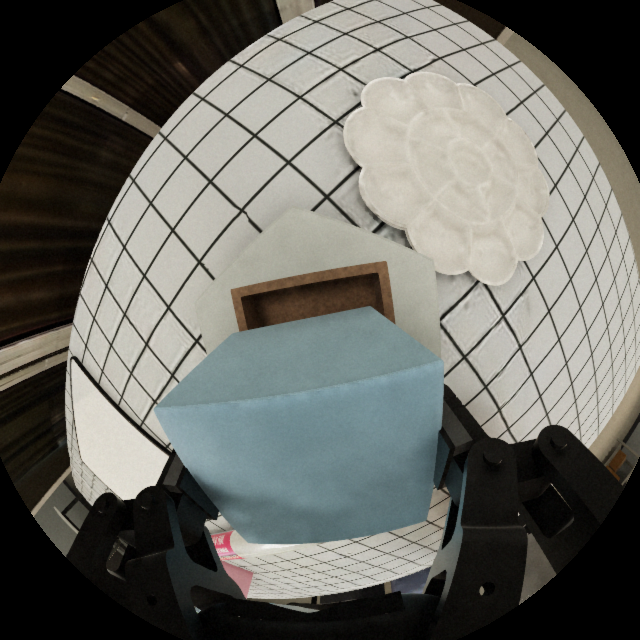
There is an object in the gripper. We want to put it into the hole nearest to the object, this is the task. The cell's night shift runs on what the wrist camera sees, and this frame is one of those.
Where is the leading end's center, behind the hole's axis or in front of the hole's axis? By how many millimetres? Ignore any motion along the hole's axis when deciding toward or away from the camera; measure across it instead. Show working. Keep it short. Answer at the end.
Leading end at (314, 383), hole at (319, 352)
Gap along the axis ≈ 6.8 mm
Pushed straight in, it lands at (315, 377)
Its miss has a component of 25.7 px away from the viewer
Scale that way ≈ 1.67 px/mm
Offset = 25.7 / 1.67 = 15.4 mm
Final answer: 15.4 mm behind

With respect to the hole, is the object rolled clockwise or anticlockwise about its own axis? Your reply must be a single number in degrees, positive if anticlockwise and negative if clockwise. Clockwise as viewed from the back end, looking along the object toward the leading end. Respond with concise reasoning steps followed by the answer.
Across its leading end, its midline runs from (250, 393) to (379, 369)
Matched to the hole, that would run from (250, 392) to (379, 370)
So it's rolled about 1° anticlockwise
Final answer: 1

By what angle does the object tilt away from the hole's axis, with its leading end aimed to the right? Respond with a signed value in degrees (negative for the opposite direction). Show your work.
Leading end at (314, 383)
50 mm back along its center line: (315, 447)
If it were straight, that would be at (301, 445)
The difference has a component of 14.7 px to the right
At about 2.86 px/mm, that's 14.7 / 2.86 = 5.1 mm
Its back end leans asin(5.1 / 50) = 6° that way, so its leading end points to the left
Final answer: -6
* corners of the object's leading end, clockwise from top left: (231, 332), (371, 305), (384, 420), (268, 440)
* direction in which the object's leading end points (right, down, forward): [-0.03, -0.22, 0.97]
